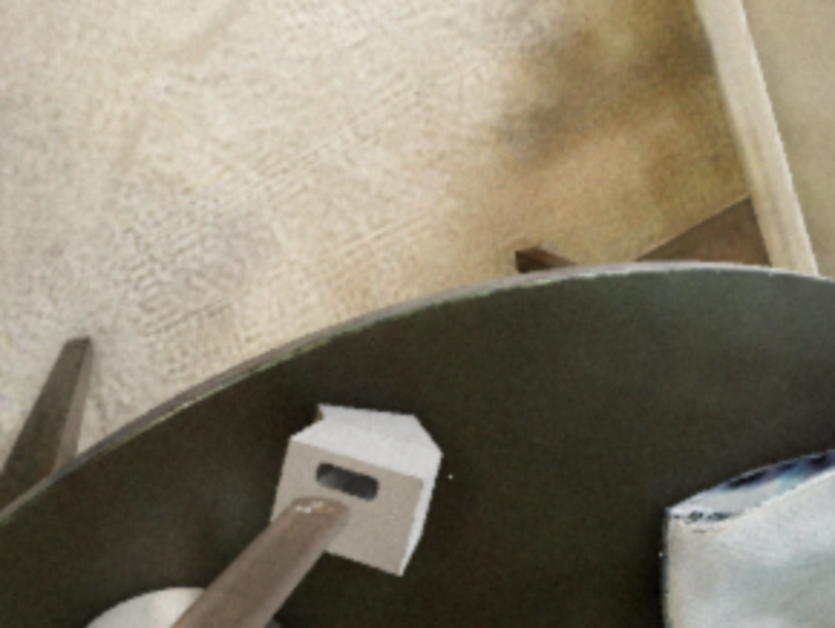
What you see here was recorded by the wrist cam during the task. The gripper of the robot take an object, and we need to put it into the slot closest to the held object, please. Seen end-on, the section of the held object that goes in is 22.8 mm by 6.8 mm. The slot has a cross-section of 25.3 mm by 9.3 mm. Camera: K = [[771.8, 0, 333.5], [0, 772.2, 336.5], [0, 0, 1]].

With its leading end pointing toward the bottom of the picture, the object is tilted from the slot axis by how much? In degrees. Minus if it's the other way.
-1

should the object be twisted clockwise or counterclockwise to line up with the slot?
clockwise

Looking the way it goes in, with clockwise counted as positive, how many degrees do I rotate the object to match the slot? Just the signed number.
+8

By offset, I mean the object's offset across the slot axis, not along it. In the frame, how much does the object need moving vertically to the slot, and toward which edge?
9.2 mm, toward the top edge

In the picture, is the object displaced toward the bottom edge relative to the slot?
Yes
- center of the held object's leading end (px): (327, 505)
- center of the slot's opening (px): (346, 481)
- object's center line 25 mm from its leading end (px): (308, 524)
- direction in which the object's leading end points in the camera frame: [0.25, -0.07, 0.97]
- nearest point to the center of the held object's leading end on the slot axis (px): (345, 482)
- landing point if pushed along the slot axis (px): (328, 503)
